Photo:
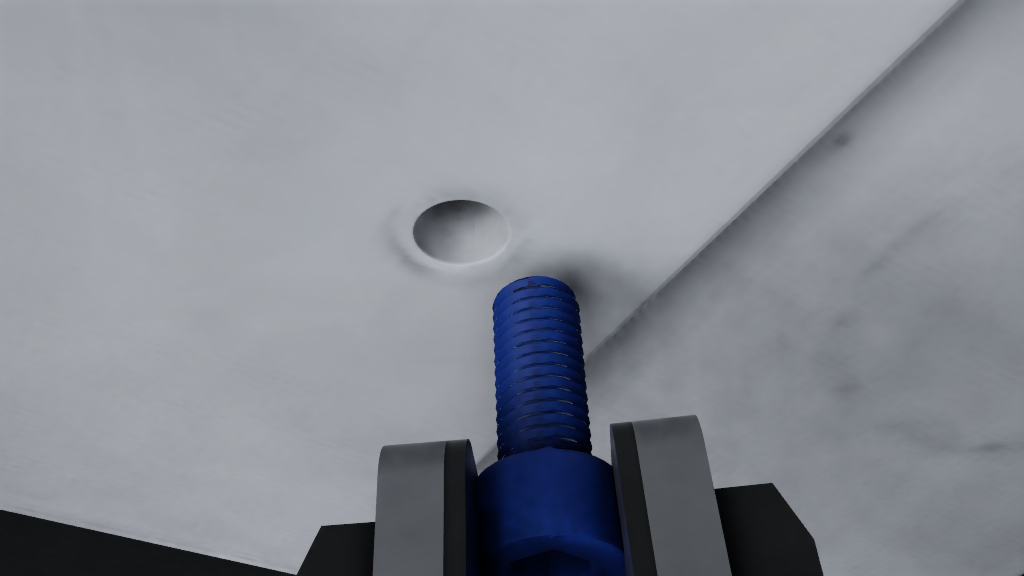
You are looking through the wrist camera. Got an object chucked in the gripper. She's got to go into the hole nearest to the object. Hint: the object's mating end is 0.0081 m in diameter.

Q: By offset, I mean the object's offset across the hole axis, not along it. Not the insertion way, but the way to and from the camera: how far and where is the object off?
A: 4 mm too far from the camera

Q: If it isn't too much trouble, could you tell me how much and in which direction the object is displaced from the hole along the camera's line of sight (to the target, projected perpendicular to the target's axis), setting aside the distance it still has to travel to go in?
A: 4 mm away from the camera

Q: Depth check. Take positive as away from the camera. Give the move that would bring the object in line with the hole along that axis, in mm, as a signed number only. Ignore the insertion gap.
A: -4

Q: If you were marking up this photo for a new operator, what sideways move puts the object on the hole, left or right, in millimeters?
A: Left, 7 mm

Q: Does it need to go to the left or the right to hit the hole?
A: left

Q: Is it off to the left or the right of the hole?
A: right
